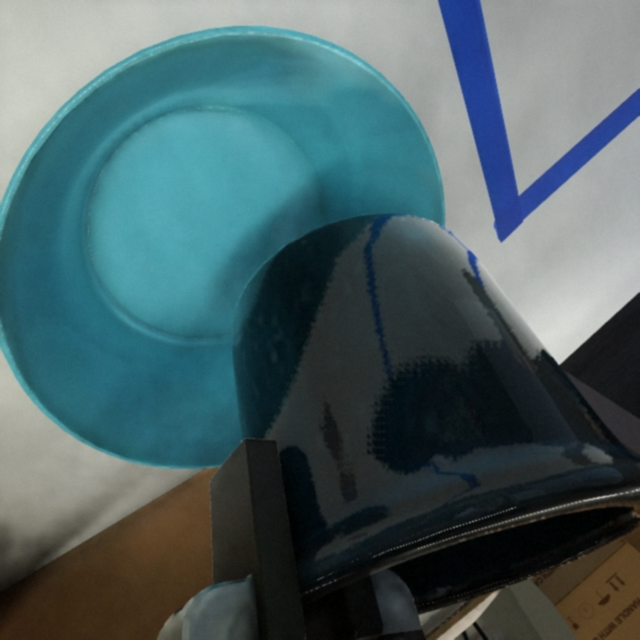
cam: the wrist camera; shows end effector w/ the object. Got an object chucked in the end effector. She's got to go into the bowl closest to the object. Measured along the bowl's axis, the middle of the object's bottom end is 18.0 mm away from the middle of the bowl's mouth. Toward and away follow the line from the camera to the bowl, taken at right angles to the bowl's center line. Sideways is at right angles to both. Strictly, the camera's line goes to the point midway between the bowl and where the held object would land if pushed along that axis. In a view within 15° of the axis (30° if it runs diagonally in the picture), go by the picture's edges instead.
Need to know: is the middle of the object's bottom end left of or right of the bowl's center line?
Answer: Right

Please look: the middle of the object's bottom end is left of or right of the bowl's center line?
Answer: Right

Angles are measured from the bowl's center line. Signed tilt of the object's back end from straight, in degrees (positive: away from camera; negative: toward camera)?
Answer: +3°

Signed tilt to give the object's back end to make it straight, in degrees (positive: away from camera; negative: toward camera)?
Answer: -3°

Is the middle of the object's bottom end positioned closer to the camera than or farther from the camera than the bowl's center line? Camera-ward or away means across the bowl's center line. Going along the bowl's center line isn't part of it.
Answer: Farther

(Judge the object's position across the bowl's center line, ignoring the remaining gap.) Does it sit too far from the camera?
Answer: Yes.

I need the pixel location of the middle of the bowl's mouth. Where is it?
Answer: (270, 301)

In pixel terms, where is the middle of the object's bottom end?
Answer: (355, 316)

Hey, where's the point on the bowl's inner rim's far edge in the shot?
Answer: (366, 392)

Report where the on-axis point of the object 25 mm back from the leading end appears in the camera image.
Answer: (374, 366)

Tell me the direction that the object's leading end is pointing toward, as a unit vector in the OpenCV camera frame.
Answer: [-0.22, -0.72, 0.66]

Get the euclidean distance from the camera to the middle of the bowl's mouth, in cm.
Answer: 16.6 cm

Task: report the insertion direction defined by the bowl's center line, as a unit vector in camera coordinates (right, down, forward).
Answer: [-0.46, -0.49, 0.74]

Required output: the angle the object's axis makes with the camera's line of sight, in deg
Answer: 50

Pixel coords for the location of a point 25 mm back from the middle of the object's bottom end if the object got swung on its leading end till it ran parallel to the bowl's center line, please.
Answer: (392, 351)

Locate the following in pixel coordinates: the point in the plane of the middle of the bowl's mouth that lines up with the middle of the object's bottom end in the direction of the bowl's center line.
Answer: (332, 295)
